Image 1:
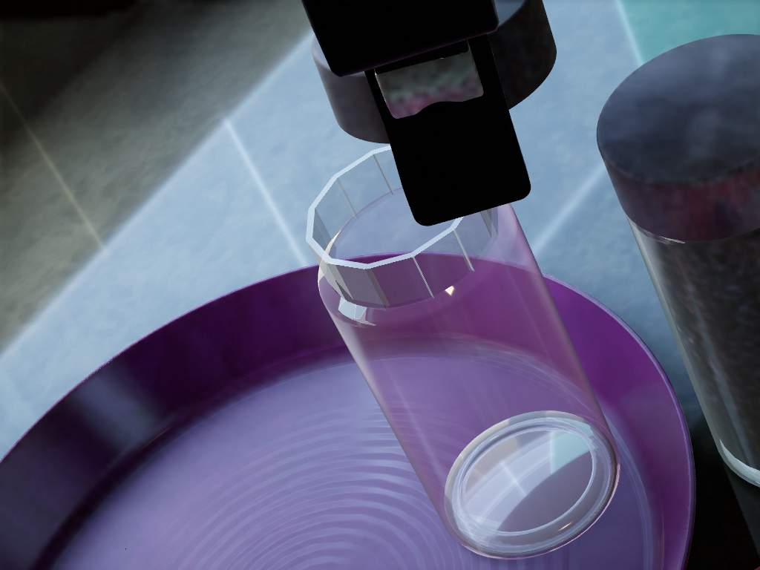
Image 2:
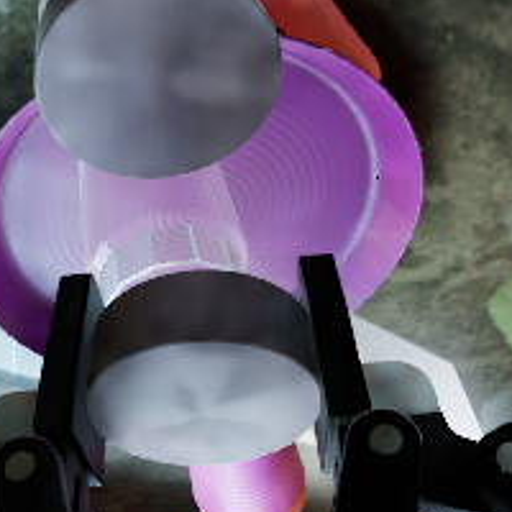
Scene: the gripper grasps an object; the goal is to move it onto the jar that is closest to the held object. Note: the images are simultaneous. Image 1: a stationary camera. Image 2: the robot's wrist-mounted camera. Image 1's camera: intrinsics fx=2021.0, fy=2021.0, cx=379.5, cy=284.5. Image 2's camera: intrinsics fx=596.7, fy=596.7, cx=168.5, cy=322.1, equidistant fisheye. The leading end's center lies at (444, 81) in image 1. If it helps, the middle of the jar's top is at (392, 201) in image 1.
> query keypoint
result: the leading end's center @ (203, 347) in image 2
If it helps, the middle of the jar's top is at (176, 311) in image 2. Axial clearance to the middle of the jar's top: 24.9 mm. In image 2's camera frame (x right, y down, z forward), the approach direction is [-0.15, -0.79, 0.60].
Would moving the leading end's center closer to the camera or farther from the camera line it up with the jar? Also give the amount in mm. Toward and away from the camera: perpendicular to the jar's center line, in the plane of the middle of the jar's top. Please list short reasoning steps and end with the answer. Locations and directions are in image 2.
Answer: Image 2: leading end at (203, 347), jar at (176, 311)
Image 1: leading end at (444, 81), jar at (392, 201)
Let g be the gap along the axis, d the offset away from image 2's camera, and s the offset to the right in image 2
s ≈ 3.9 mm
In image 2 it looks 7.7 mm out along the axis: 0.79 g + 0.61 d - 0.01 s = 7.7
In image 1 it looks 18.5 mm across the axis (right is positive): -0.99 d - 0.17 s = 18.5
Solving: g = 24.7 mm, d = -19.4 mm
Answer: 19.4 mm farther
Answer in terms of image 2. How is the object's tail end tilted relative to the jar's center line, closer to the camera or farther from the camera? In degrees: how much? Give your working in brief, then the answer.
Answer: If it were straight, the object would be seen about 56° from end-on
It's seen about 52° from end-on
Its tail end leans 56 - 52 = 4° closer to the camera, so its leading end points farther from the camera
Answer: 4 deg closer
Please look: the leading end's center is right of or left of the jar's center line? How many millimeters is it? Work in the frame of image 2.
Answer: 3.9 mm right
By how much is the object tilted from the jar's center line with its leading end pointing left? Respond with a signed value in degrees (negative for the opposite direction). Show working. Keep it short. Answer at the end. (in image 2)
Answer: Leading end at (203, 347)
10 mm back along its center line: (204, 390)
If it were straight, that would be at (213, 391)
The difference has a component of 8.1 px left
At about 5.47 px/mm, that's 8.1 / 5.47 = 1.5 mm
Its tail end leans asin(1.5 / 10) = 9° that way, so its leading end points right
Answer: -9
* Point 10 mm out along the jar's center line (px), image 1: (374, 164)
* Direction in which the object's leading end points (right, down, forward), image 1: [0.30, 0.80, 0.52]
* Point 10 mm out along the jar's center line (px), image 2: (183, 344)
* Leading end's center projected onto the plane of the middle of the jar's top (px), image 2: (181, 254)
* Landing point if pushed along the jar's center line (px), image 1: (488, 178)
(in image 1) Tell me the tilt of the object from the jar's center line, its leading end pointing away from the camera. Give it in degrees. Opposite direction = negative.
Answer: -8
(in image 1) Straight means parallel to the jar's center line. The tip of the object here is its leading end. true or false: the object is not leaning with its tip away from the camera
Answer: true
